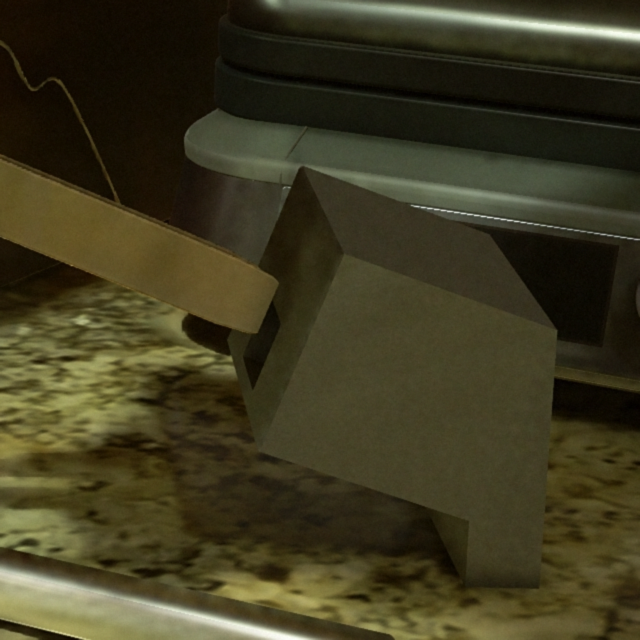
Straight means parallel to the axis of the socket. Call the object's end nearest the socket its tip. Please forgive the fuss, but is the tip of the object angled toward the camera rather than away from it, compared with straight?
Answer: No
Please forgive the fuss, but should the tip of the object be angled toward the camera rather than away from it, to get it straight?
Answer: Yes
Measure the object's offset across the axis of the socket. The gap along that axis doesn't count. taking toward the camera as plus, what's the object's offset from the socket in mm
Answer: +4.7 mm
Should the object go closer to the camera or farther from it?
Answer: Farther
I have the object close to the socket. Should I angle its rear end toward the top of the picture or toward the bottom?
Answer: Bottom
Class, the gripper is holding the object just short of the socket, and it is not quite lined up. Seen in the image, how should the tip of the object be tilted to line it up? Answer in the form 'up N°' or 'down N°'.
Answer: up 3°
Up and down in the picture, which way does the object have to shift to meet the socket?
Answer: Down
